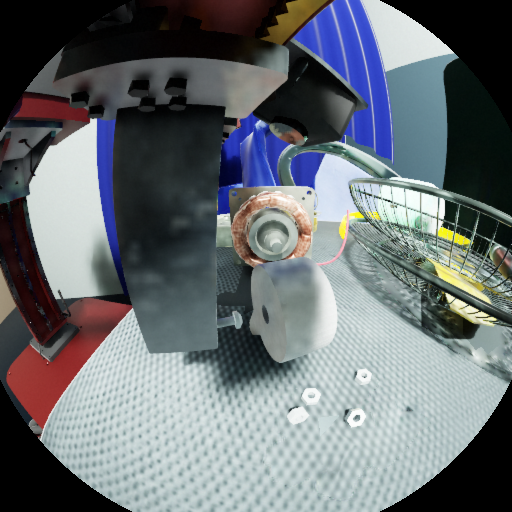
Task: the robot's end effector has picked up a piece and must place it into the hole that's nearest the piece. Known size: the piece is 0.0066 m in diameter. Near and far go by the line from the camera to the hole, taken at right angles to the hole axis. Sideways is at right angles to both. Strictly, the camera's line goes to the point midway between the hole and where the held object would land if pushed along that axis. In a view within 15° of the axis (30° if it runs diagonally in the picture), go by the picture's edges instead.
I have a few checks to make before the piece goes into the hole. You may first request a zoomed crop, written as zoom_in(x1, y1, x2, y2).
zoom_in(210, 250, 310, 350)
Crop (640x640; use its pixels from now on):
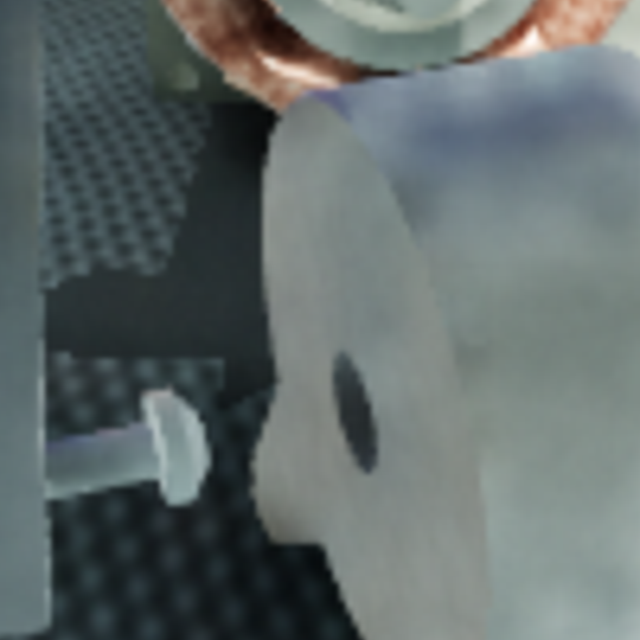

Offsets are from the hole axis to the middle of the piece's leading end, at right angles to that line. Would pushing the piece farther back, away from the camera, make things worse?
No

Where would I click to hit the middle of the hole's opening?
[354, 412]

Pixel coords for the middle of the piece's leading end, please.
[201, 440]

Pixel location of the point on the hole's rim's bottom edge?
[368, 474]

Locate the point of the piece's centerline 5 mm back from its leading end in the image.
[117, 457]

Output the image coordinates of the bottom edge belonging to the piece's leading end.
[214, 494]

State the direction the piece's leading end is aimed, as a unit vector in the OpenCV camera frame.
[0.95, -0.15, 0.28]

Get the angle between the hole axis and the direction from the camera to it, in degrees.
75 deg

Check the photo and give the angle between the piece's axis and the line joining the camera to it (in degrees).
81 deg

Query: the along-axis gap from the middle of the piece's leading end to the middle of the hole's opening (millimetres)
10.1 mm
